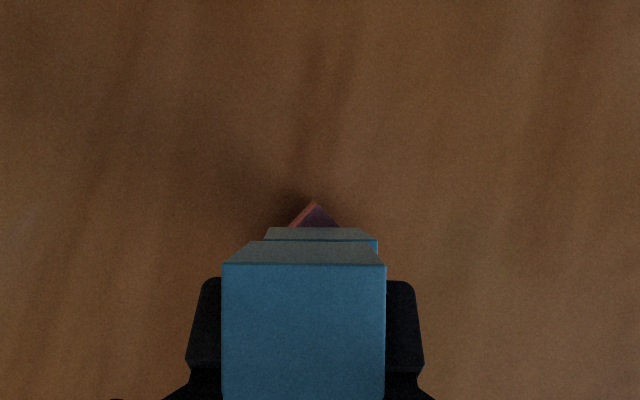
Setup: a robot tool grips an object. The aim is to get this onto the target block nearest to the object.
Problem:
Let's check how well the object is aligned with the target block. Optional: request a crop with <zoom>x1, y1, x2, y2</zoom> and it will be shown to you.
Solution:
<zoom>190, 120, 470, 400</zoom>
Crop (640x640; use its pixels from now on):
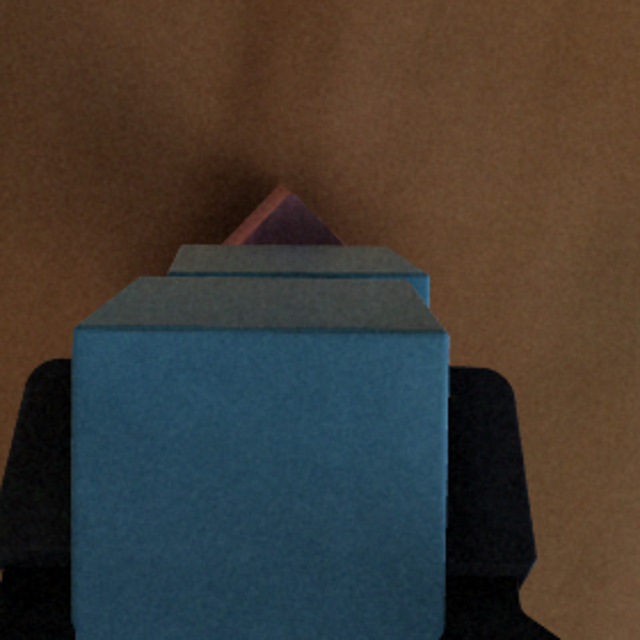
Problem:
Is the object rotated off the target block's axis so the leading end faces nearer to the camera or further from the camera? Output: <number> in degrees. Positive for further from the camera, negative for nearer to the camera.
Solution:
1
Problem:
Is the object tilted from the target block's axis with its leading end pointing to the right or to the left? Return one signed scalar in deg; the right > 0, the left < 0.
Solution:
4
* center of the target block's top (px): (297, 404)
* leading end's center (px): (272, 411)
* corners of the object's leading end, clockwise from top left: (137, 275), (409, 278), (405, 546), (136, 542)
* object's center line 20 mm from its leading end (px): (263, 472)
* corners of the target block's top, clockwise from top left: (164, 271), (431, 271), (427, 533), (162, 537)
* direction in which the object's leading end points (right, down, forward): [0.01, -0.04, 1.00]
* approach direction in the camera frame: [-0.07, -0.04, 1.00]
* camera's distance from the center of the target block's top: 11.2 cm
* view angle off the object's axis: 16°
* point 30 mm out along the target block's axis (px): (323, 501)
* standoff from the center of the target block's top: 3 mm
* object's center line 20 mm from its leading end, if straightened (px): (281, 473)
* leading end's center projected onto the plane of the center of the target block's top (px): (271, 405)
